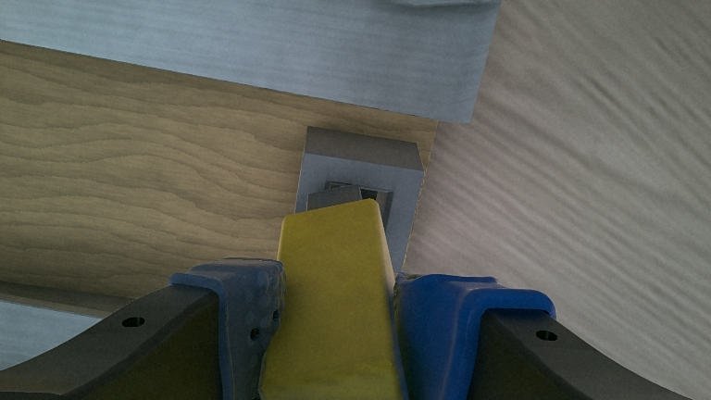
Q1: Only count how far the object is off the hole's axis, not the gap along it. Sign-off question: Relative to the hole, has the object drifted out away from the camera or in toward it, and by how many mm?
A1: In toward the camera, 2.9 mm
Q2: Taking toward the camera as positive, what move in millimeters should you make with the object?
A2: -2.9 mm
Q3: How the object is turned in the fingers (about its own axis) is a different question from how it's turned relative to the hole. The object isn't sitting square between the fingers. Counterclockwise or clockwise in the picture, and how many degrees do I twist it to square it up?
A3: Clockwise, 14°
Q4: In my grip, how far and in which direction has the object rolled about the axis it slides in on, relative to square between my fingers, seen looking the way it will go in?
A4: 14° counterclockwise
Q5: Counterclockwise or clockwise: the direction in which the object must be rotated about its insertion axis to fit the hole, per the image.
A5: clockwise
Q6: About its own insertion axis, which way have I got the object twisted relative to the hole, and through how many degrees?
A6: Counterclockwise, through 22 degrees.
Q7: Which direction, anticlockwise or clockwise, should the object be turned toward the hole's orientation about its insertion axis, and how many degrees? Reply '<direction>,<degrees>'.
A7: clockwise,22
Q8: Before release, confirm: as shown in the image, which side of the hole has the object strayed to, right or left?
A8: Left
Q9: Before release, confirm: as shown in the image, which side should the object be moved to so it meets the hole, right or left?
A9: Right
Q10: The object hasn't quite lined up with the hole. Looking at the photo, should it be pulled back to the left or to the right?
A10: It should be pulled back to the right.
